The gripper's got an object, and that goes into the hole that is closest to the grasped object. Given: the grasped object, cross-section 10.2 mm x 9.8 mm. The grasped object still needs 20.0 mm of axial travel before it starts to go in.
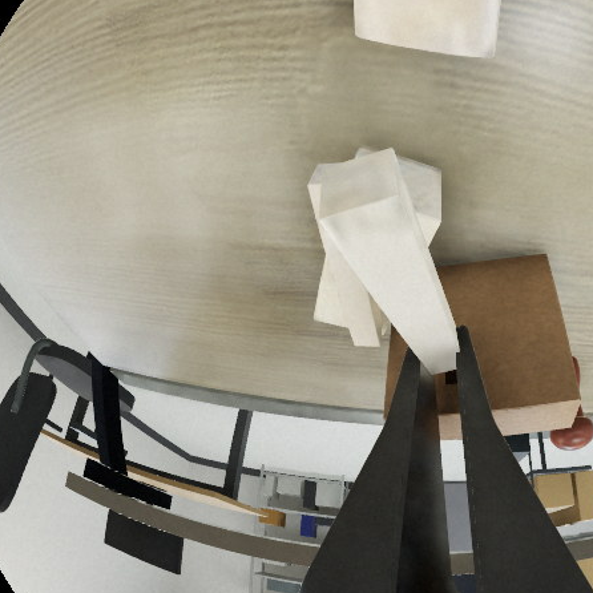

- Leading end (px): (445, 355)
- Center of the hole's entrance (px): (455, 366)
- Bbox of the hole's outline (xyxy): [435, 347, 476, 385]
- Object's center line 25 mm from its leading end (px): (427, 321)
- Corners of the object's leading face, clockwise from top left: (425, 343), (459, 335), (466, 367), (431, 375)
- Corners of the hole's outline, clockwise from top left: (435, 351), (474, 347), (476, 381), (435, 385)
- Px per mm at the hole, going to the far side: 2.5
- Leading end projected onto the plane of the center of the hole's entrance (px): (456, 385)

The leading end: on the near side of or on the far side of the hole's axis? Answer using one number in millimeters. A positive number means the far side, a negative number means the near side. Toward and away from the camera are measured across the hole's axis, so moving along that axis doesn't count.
-7.0

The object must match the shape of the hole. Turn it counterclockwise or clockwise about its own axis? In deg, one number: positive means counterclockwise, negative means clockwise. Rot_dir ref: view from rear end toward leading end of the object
-8.3

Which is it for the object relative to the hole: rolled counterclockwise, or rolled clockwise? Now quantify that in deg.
Counterclockwise, 8.3 degrees

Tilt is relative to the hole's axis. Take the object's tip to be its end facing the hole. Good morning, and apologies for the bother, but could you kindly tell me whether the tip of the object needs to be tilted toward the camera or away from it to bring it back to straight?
Toward

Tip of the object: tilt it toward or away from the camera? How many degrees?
Toward, 11.9°
